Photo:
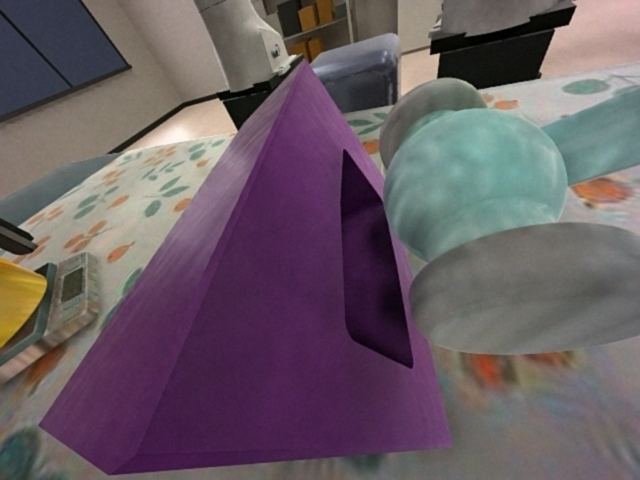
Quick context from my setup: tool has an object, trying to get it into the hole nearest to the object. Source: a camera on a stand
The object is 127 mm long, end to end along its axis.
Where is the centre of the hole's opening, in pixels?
[372, 238]
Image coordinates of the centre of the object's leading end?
[387, 218]
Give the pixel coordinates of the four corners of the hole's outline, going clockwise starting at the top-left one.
[340, 142], [384, 203], [417, 372], [340, 334]
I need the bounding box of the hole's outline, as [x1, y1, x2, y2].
[340, 142, 417, 372]
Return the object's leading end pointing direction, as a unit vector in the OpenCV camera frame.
[-0.83, 0.31, 0.46]
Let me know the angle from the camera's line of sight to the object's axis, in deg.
81 degrees
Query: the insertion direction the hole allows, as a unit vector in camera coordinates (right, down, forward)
[-0.78, 0.36, 0.51]
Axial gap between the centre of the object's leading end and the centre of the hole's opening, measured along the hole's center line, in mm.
8.2 mm
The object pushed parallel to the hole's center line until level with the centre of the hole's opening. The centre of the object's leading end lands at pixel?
[364, 228]
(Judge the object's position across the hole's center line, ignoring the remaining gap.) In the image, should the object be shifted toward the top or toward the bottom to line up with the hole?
Toward the bottom
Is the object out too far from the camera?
No
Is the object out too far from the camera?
No
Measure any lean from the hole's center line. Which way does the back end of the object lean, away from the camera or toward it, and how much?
Away from the camera, 3 degrees.
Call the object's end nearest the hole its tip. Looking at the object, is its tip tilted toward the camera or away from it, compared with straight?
toward
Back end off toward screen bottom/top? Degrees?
Toward screen bottom, 4°
